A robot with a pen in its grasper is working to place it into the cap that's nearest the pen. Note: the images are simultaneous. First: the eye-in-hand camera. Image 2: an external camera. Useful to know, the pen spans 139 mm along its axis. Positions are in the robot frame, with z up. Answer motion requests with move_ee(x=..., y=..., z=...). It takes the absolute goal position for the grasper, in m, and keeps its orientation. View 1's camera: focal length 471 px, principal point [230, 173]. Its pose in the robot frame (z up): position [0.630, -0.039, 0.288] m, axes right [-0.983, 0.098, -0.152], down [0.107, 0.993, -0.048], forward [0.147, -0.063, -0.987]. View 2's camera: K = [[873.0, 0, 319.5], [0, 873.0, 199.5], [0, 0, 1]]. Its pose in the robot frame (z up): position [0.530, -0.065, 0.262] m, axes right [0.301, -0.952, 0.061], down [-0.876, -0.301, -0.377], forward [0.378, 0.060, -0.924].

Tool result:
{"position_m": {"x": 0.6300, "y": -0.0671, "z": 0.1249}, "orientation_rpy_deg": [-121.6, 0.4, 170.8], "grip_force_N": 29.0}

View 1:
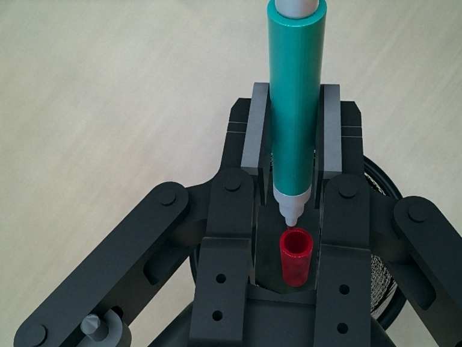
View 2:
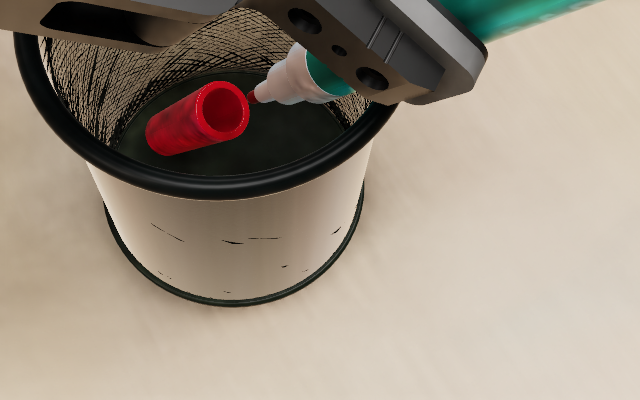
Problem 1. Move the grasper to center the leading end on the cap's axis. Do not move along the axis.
move_ee(x=0.6274, y=-0.0652, z=0.1258)
